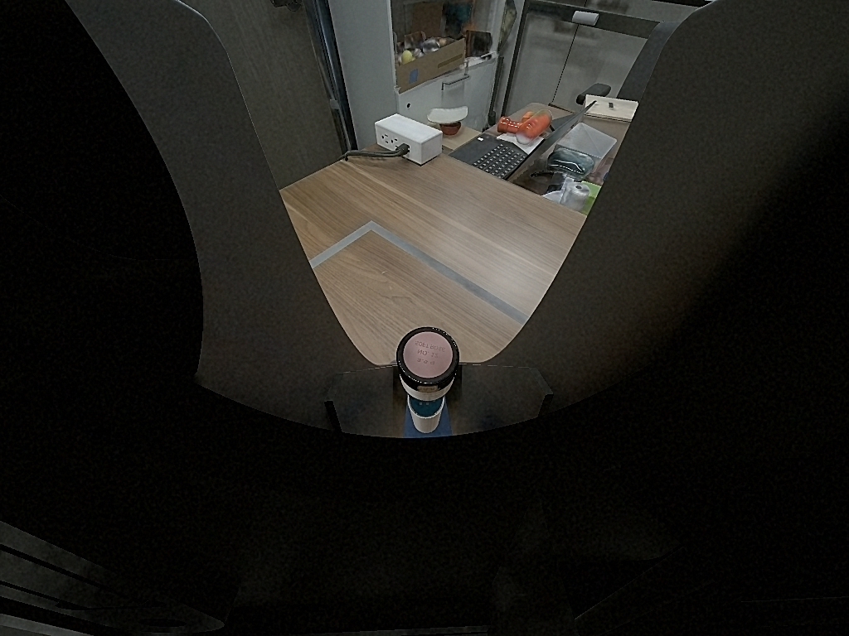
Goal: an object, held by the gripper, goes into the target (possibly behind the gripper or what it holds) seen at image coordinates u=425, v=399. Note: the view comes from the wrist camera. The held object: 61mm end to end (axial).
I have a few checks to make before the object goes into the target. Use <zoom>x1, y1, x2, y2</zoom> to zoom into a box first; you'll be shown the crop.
<zoom>370, 350, 480, 460</zoom>
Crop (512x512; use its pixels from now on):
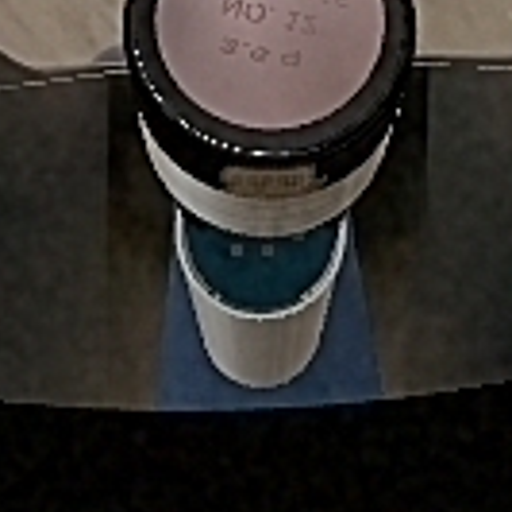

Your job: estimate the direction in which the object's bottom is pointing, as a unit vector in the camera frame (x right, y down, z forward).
[0.00, 0.50, 0.87]

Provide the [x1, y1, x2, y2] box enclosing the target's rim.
[181, 150, 339, 313]

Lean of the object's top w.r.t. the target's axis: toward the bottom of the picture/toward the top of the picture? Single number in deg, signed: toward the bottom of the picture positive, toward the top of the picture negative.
2

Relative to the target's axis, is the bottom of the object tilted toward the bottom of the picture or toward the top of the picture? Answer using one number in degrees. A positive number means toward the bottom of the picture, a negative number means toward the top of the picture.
-2

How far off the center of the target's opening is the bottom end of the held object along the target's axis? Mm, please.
Hard to tell when looking along the axis: probably 0 to 10 mm. A side view would settle it.

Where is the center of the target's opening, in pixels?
(260, 228)

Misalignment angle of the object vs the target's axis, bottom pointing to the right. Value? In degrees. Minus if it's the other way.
-1

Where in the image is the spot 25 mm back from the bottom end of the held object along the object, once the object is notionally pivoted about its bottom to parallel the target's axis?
(260, 159)

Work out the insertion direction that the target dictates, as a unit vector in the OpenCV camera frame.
[0.01, 0.52, 0.85]

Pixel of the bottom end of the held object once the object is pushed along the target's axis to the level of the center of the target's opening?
(261, 243)

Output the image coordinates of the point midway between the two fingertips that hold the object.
(249, 98)

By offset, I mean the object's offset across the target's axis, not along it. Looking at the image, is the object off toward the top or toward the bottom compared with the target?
It's off toward the bottom of the image.

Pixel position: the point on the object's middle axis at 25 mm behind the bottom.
(263, 168)

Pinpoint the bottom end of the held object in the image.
(261, 230)
